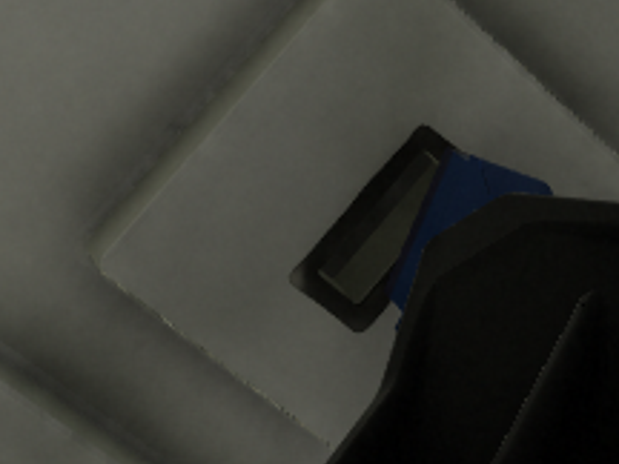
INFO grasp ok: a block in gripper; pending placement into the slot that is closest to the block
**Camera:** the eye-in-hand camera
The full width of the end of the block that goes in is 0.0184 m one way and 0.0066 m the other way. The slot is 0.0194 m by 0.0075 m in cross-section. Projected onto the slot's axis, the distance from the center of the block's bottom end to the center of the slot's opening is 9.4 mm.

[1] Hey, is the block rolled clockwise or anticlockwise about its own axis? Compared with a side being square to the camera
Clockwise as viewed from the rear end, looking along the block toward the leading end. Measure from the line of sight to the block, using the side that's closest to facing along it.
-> Anticlockwise

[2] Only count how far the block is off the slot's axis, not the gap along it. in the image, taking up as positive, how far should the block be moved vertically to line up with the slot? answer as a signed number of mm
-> -2.7 mm

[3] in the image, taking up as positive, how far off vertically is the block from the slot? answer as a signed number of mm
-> +2.7 mm

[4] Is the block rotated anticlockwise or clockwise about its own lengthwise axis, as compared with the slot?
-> Anticlockwise

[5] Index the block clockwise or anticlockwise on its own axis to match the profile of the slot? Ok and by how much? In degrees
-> 19° clockwise

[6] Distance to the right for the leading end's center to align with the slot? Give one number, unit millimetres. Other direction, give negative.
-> -2.6

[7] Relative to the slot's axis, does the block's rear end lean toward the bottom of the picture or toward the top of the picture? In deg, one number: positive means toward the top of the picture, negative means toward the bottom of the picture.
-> -1
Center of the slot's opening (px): x=391, y=228
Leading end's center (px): x=439, y=227
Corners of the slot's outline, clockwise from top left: x=423, y=147, x=465, y=184, x=360, y=309, x=316, y=273
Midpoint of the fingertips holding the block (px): x=505, y=250
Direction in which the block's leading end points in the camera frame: [-0.40, -0.19, 0.89]
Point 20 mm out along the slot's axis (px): x=450, y=281
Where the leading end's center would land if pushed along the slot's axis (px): x=412, y=204
